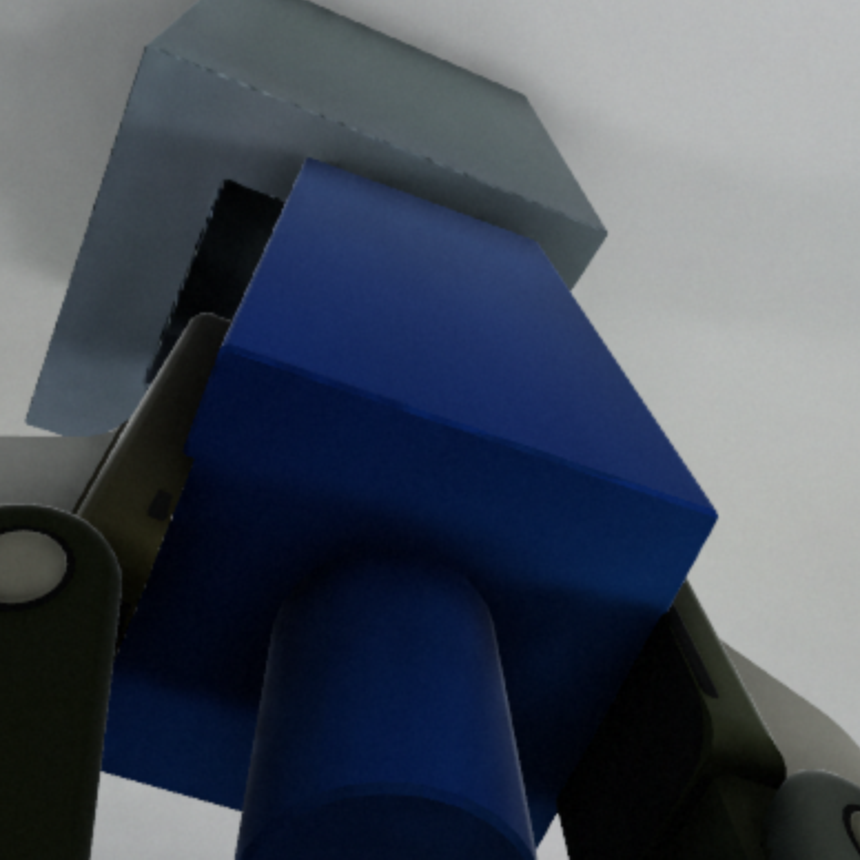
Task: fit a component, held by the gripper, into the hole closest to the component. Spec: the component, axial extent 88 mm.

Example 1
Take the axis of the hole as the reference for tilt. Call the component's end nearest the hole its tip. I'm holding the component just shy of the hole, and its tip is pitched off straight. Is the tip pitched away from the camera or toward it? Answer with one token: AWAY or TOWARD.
AWAY

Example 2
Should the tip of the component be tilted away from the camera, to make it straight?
No

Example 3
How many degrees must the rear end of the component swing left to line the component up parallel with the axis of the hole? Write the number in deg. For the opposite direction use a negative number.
-1

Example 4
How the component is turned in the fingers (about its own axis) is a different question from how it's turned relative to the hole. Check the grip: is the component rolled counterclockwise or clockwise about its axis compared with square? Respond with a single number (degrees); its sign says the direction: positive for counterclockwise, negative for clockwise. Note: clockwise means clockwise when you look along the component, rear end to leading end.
1

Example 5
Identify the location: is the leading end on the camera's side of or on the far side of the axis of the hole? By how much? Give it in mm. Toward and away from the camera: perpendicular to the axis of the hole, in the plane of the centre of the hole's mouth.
camera's side, 12.0 mm

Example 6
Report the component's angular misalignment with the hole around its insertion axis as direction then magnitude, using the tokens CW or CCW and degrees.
CCW 3

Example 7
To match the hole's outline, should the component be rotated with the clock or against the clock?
with

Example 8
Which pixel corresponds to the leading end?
[379, 308]

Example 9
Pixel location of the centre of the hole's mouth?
[303, 331]

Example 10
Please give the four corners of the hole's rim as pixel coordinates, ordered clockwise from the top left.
[223, 178], [476, 274], [370, 458], [142, 384]

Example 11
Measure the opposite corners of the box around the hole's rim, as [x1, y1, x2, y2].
[142, 178, 476, 458]

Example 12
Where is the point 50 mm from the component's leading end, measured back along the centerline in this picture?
[381, 492]

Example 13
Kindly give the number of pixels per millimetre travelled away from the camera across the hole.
4.1

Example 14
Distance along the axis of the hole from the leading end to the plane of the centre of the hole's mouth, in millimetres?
7.5 mm

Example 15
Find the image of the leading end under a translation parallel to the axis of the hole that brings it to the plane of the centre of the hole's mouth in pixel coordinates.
[379, 285]

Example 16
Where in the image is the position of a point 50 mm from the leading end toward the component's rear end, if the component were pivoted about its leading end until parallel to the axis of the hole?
[382, 558]

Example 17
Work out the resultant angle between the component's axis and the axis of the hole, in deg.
11°
